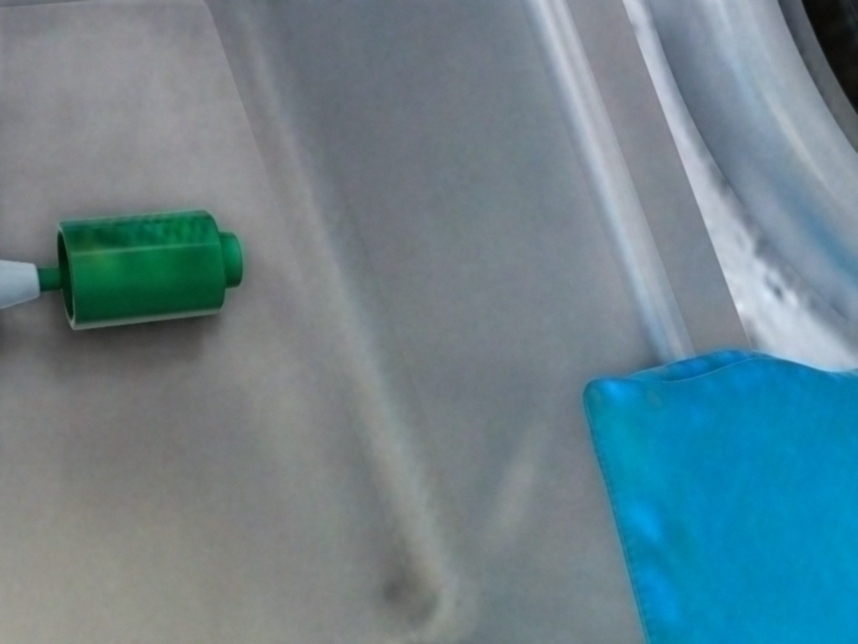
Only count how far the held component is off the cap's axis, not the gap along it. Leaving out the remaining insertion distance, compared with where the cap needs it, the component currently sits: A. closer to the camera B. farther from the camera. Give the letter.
A
